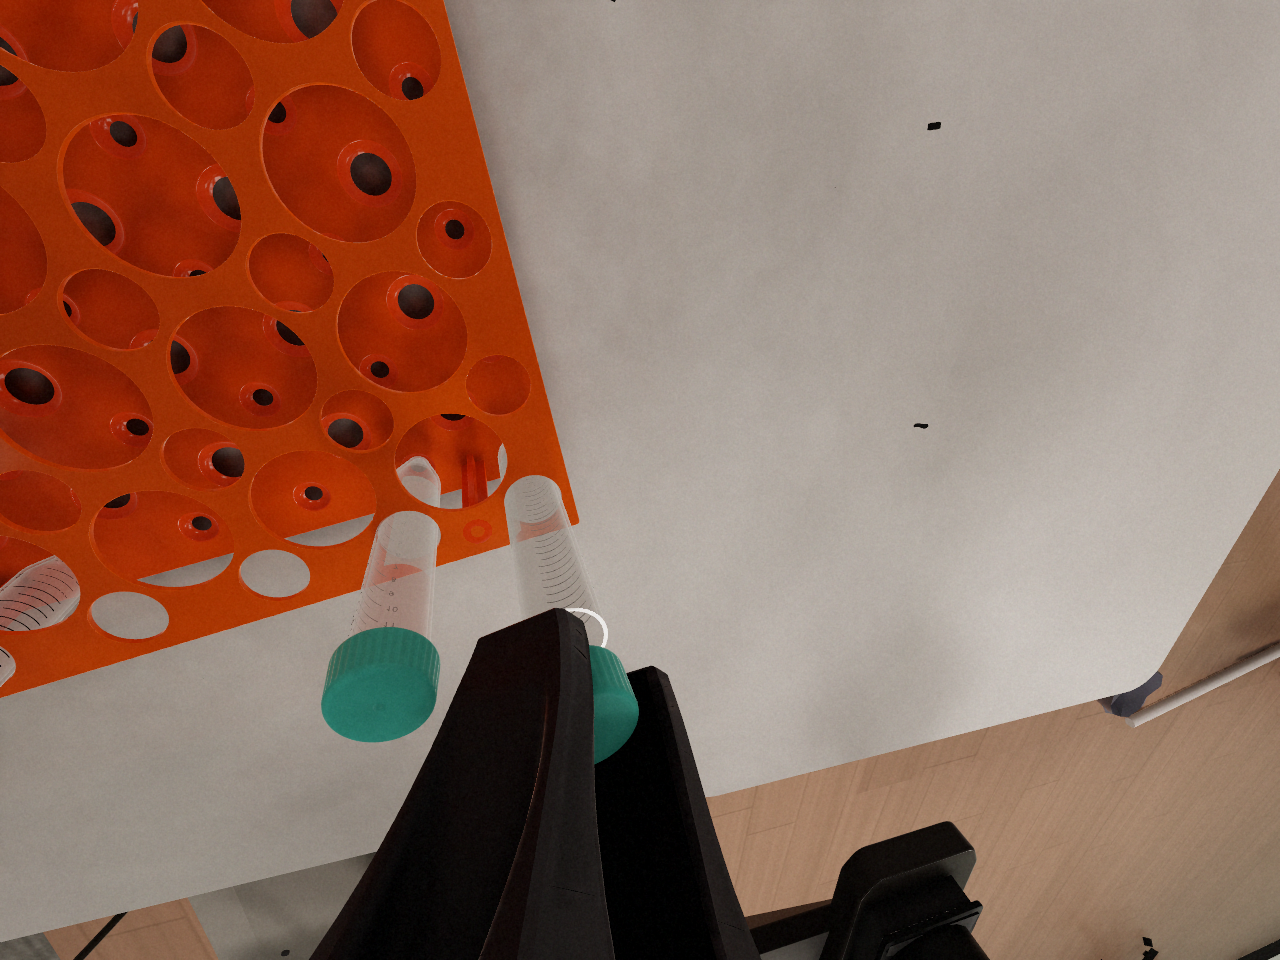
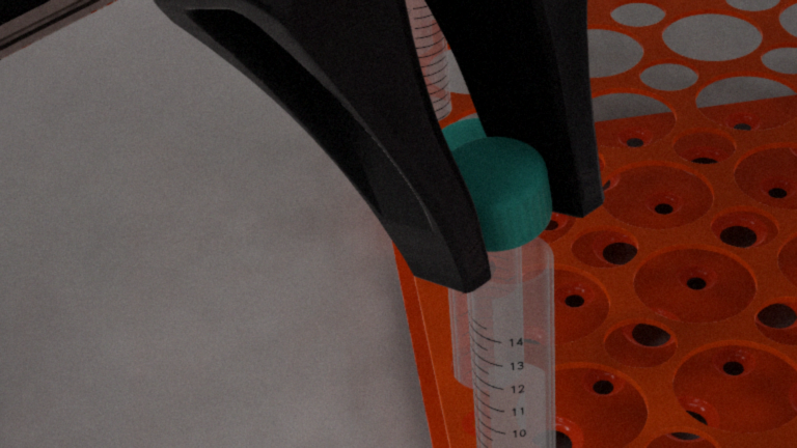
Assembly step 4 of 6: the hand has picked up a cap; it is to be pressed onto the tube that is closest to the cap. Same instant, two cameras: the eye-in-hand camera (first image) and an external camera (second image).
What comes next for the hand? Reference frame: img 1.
Swing the cap's back end 5° left and 3° toward the camera, pivoting on its leading end. Shift the cap 2 mm right and 2 mm toward the camera. Then guide it straight on.

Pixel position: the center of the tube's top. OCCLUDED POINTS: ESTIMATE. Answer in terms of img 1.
[567, 641]

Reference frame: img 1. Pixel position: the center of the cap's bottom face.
[570, 687]

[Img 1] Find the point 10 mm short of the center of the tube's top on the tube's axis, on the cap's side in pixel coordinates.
[576, 677]

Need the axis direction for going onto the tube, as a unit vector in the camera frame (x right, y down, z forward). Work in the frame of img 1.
[-0.28, -0.44, 0.85]

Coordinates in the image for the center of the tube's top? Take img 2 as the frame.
[509, 258]

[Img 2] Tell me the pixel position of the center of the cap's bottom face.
[495, 212]

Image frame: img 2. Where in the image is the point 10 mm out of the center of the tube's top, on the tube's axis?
[507, 216]

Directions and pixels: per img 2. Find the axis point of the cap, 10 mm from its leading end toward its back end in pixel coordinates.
[491, 172]

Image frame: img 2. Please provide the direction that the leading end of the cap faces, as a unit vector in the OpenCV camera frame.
[0.12, 0.72, 0.68]

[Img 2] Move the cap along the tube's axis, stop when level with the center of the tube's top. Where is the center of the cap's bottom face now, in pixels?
[497, 253]

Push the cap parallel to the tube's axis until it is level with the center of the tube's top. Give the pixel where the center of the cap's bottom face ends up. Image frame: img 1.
[561, 650]

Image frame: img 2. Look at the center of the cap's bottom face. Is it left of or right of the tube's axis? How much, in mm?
left, 2 mm
